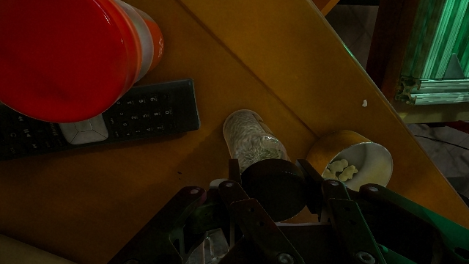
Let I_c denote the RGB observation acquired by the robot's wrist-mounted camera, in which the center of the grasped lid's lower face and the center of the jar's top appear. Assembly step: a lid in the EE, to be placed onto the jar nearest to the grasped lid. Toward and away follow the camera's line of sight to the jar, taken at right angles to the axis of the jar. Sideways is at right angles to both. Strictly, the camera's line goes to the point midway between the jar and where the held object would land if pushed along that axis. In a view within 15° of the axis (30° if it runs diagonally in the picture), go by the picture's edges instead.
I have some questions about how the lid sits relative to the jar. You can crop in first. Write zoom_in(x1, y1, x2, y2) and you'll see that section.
zoom_in(210, 110, 330, 230)
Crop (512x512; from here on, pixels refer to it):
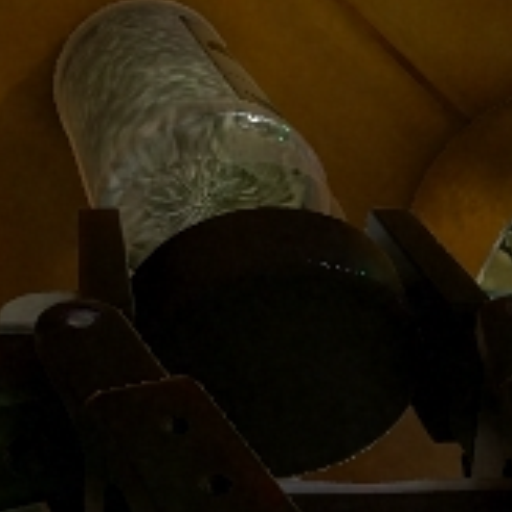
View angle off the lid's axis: 44°
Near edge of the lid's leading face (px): [203, 218]
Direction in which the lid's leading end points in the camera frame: [-0.03, -0.50, 0.87]
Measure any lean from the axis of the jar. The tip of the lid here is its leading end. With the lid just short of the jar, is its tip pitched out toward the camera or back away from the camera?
Out toward the camera
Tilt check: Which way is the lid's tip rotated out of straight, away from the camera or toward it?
The tip is rotated 3° toward the camera.
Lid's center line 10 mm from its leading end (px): [269, 366]
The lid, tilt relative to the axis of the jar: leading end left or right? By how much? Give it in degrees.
10° right
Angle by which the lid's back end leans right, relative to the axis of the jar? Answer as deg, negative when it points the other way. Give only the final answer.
-10
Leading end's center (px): [258, 320]
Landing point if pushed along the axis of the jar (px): [210, 226]
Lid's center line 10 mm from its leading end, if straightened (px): [279, 359]
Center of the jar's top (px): [217, 223]
